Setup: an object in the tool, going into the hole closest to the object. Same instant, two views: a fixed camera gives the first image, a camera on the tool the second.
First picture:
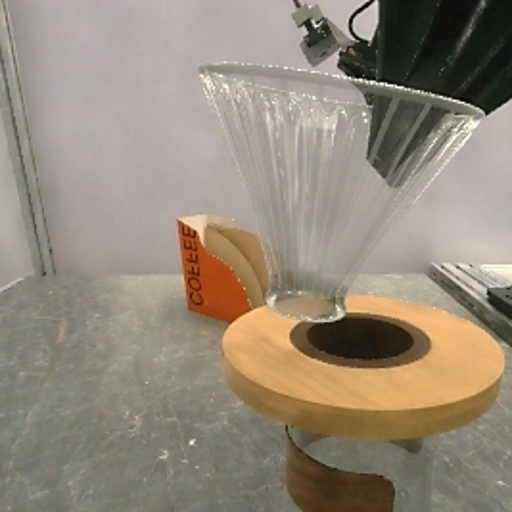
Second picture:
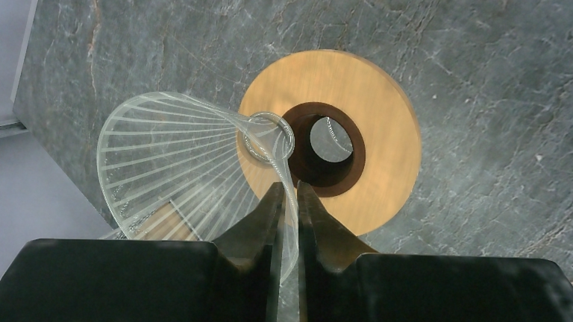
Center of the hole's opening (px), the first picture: (359, 336)
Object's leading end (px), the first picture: (305, 306)
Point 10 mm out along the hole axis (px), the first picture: (360, 315)
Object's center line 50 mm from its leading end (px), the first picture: (326, 181)
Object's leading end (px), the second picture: (269, 137)
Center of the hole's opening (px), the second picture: (316, 151)
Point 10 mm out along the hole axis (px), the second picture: (309, 156)
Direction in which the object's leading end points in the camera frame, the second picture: [0.37, -0.42, 0.83]
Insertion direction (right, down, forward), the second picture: [0.45, -0.31, 0.84]
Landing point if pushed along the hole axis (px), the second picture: (281, 131)
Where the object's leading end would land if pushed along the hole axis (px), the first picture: (304, 344)
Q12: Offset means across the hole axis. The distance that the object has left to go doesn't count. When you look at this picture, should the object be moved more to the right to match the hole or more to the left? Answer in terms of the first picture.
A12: right
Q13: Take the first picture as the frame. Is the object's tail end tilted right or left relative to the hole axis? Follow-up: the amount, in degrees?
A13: Right, 8°
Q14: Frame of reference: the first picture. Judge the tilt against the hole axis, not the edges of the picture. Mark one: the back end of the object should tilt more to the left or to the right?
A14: left
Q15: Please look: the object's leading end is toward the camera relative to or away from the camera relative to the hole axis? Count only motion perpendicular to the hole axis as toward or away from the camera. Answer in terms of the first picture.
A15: Toward
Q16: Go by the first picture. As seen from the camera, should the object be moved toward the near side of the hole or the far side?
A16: far
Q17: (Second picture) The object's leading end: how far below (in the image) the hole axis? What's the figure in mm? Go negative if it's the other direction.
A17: -10.3
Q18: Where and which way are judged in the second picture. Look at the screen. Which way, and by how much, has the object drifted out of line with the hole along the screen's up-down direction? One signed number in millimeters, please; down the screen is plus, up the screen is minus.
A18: -10.3 mm
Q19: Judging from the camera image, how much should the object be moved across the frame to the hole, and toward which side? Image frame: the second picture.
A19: 23.8 mm toward the right
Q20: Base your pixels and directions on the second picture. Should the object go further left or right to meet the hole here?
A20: right
